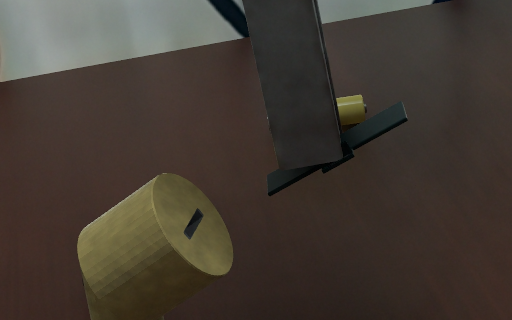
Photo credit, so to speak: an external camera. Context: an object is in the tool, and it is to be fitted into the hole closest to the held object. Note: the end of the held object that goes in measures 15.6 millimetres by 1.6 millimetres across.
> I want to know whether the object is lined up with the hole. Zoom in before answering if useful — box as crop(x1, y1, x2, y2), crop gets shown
crop(180, 10, 480, 310)
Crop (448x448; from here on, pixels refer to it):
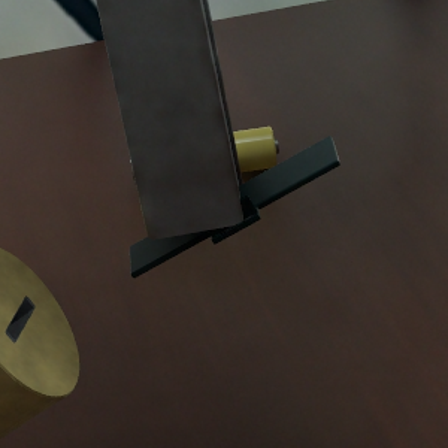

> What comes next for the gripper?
Tilt the object's tail end 5° up in the image and 14° towards the camera, pivoting on its leading end. Roll it 7° clockwise, as seen from its tail end. Shift the object 3.6 mm up in the image and 5.2 mm towards the camera. Then guide it straight in.

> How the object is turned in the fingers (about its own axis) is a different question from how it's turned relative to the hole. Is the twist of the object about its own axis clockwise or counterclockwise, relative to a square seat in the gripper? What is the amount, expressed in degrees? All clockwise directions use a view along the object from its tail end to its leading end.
8° counterclockwise
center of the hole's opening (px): [20, 319]
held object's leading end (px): [131, 262]
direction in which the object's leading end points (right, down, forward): [-0.86, 0.48, 0.19]
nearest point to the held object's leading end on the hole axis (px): [114, 255]
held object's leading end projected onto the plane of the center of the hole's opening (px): [37, 326]
